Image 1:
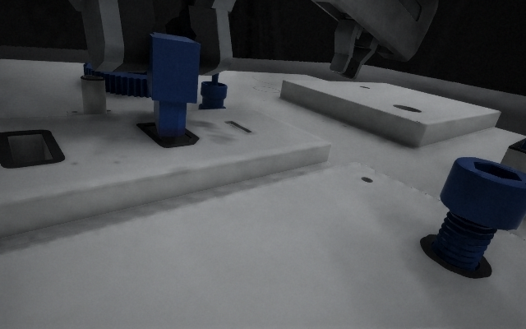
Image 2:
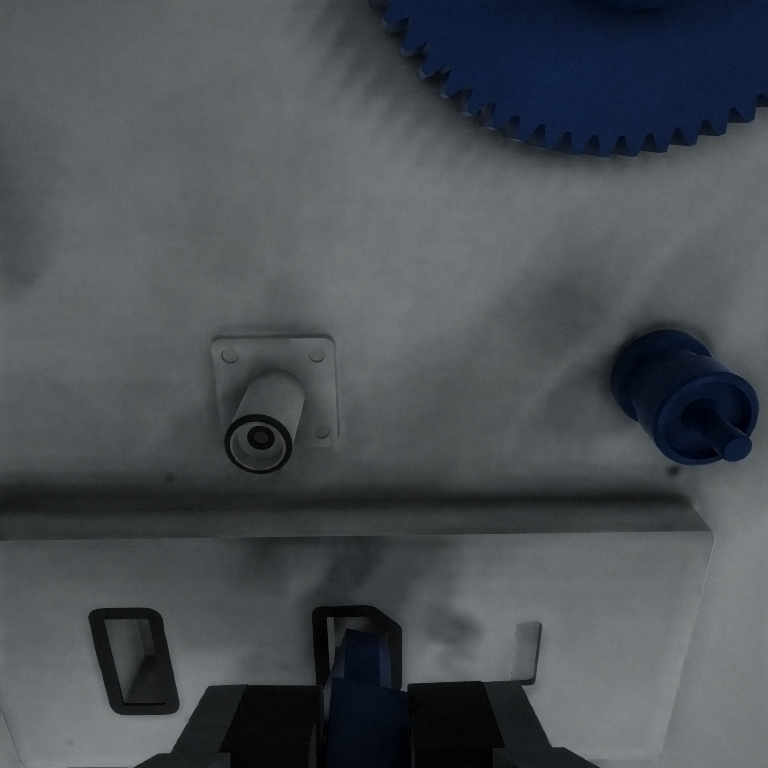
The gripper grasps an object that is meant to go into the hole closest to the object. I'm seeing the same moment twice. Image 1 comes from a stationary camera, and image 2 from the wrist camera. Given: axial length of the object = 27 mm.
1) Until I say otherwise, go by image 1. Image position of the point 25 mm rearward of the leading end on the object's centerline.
(171, 44)

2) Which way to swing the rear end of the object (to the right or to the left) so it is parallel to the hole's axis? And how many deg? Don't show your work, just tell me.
0°

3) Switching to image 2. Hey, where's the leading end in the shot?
(355, 672)

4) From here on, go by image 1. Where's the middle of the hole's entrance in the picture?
(169, 132)

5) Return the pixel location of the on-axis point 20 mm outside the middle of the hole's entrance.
(171, 69)

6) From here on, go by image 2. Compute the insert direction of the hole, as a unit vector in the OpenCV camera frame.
[-0.01, -0.40, 0.92]

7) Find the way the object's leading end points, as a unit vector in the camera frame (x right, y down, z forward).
[-0.01, -0.40, 0.91]

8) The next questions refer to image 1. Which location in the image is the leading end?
(169, 126)

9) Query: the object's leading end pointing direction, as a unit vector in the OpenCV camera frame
[-0.16, 0.90, 0.40]

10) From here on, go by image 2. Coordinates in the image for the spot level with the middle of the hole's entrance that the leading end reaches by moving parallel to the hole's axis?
(355, 661)

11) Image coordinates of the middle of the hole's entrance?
(358, 659)

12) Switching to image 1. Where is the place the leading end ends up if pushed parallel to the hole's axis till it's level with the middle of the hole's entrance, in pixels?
(168, 133)
